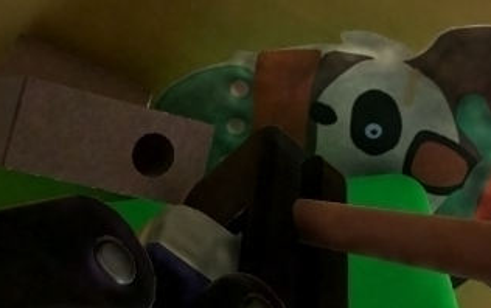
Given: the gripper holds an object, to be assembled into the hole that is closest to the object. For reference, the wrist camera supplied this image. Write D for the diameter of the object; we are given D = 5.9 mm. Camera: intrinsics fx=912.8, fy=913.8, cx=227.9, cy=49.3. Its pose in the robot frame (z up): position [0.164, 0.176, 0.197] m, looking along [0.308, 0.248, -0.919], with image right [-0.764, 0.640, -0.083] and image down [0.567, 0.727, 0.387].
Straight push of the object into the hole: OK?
No. Swing the object's rear end 4 degrees toward the bottom of the picture, pivoting on its leading end. Shift the object 6 mm toward the top of the picture and 9 mm toward the viewer. Then push it straight in.

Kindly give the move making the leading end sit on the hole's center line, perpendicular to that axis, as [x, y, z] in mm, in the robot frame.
[-0.8, -10.7, -0.6]

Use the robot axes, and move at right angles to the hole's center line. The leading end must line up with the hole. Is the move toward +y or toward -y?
-y

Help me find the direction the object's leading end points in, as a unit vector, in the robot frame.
[0.64, 0.04, -0.77]
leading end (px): [193, 202]
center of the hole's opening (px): [153, 155]
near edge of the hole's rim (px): [132, 148]
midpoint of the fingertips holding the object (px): [266, 182]
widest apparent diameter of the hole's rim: 45 px
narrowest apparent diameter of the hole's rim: 42 px
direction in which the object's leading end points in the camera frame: [-0.40, 0.09, 0.91]
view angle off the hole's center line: 19 degrees
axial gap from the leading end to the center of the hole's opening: 3 mm
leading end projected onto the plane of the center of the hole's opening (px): [188, 200]
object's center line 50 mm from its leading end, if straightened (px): [333, 251]
